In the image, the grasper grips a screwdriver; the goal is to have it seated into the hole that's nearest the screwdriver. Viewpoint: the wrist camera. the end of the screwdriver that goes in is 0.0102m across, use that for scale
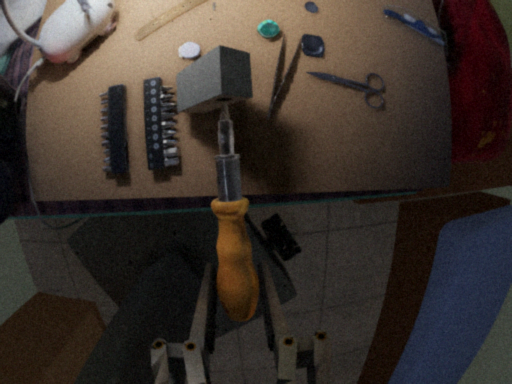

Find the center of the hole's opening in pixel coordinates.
(224, 99)
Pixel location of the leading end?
(224, 101)
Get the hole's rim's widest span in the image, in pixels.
17 px
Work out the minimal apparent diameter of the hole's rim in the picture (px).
3 px
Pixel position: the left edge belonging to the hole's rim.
(215, 100)
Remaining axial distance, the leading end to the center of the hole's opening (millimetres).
1.8 mm
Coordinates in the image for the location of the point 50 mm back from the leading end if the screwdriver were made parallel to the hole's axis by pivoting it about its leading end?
(229, 171)
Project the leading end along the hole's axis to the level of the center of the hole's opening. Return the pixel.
(224, 98)
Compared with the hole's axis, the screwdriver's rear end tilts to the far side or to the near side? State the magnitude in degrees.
far side, 1 degree
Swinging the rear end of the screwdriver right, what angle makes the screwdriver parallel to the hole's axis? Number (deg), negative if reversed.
+1
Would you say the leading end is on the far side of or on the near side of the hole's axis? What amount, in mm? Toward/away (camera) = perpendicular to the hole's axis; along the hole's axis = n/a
Unclear from this view: probably between 10.0 mm to the near side and 5.0 mm to the far side. I'd look again from closer, or from another side.
